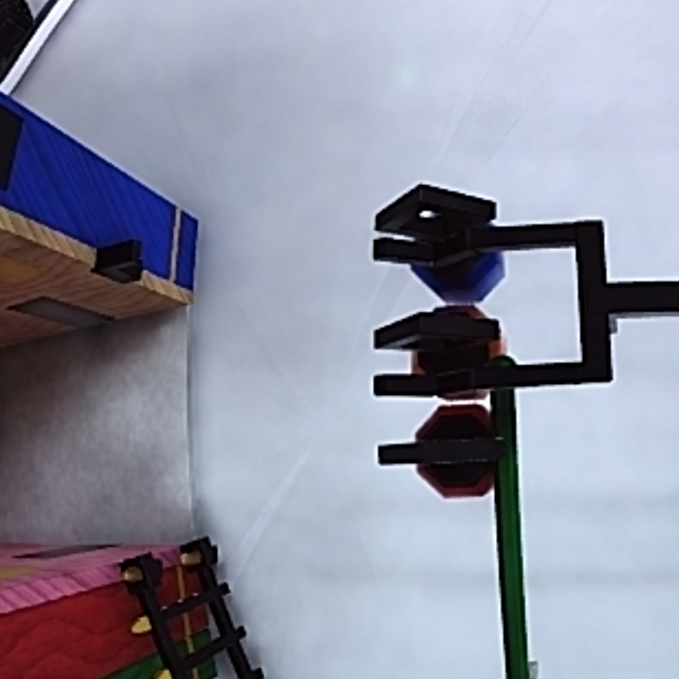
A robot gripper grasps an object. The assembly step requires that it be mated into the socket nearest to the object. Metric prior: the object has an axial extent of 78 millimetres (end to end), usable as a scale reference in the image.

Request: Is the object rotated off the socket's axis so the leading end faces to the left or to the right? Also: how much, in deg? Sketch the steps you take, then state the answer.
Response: Leading end at (501, 354)
50 mm back along its center line: (516, 650)
If it were straight, that would be at (519, 657)
The difference has a component of 2.3 px to the left
At about 5.89 px/mm, that's 2.3 / 5.89 = 0.4 mm
Its rear end leans asin(0.4 / 50) = 0° that way
So: 0°
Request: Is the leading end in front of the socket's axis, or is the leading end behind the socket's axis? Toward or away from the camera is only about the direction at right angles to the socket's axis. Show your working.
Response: Leading end at (501, 354), socket at (436, 344)
Gap along the axis ≈ 0.6 mm
Pushed straight in, it lands at (501, 350)
Its miss has a component of 9.6 px away from the viewer
Scale that way ≈ 1.04 px/mm
Offset = 9.6 / 1.04 = 9.2 mm
So: Behind
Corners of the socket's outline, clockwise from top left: (396, 347), (426, 337), (476, 341), (444, 350)
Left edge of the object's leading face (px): (486, 355)
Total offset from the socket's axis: 13.6 mm
